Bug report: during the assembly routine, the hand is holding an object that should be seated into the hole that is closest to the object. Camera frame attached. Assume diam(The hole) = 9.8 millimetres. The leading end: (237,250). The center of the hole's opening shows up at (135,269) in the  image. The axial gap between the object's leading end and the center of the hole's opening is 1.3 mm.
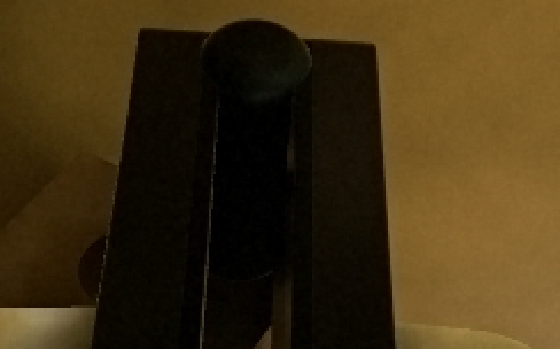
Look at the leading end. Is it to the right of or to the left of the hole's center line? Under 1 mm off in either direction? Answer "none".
Right
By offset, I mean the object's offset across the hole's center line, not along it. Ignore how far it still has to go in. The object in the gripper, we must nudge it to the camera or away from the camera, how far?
To the camera, 2 mm.
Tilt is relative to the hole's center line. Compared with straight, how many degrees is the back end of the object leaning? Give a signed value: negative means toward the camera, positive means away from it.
-3°
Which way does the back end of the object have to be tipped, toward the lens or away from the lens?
Away from the lens
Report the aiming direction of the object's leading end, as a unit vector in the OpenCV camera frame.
[-0.13, 0.75, 0.65]
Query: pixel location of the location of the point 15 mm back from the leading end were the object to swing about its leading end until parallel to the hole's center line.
(249,127)
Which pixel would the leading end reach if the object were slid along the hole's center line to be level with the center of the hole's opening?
(236,260)
